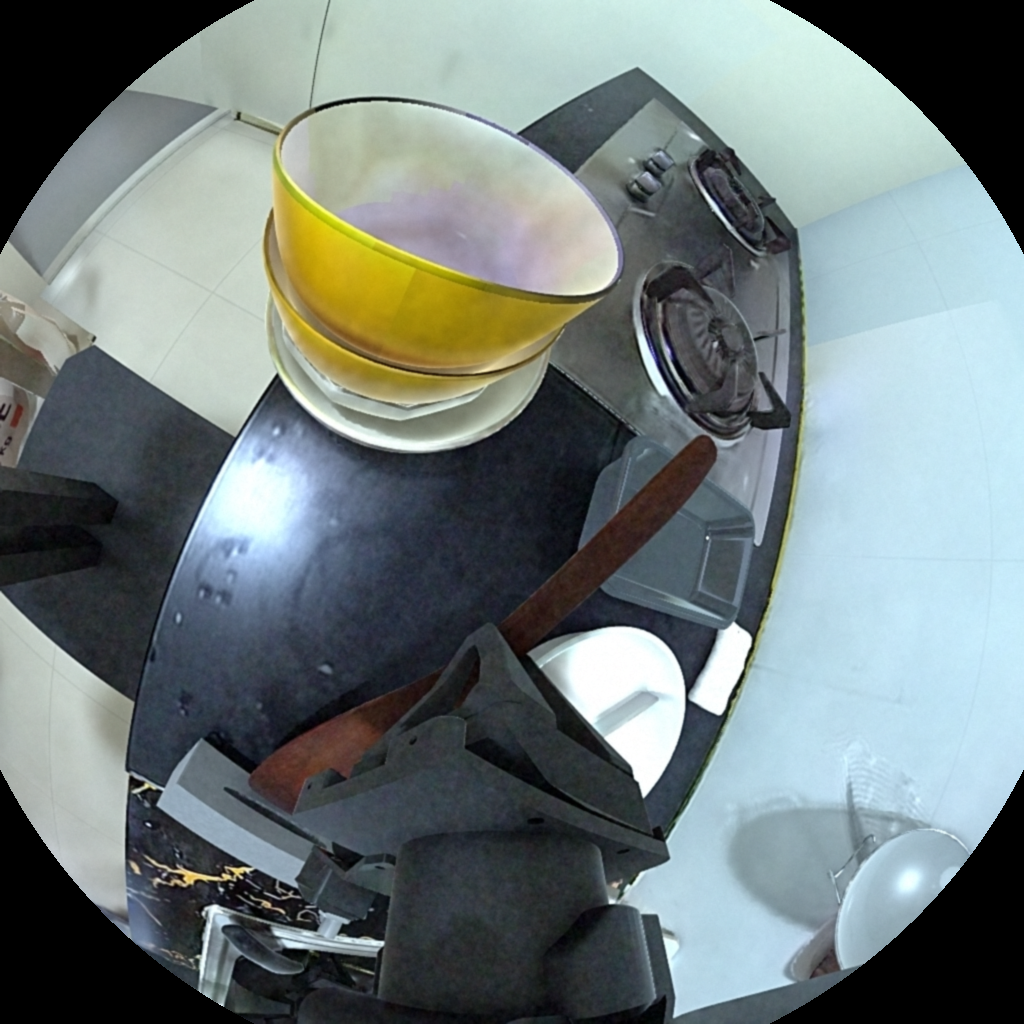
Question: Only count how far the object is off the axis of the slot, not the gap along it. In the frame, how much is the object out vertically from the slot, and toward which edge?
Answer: 2.4 mm, toward the bottom edge

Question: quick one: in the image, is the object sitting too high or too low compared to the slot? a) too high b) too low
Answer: b

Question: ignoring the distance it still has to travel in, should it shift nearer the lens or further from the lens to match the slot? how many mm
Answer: nearer the lens, 4.2 mm

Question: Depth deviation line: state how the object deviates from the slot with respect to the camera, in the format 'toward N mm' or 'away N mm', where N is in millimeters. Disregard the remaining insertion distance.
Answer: away 4.2 mm
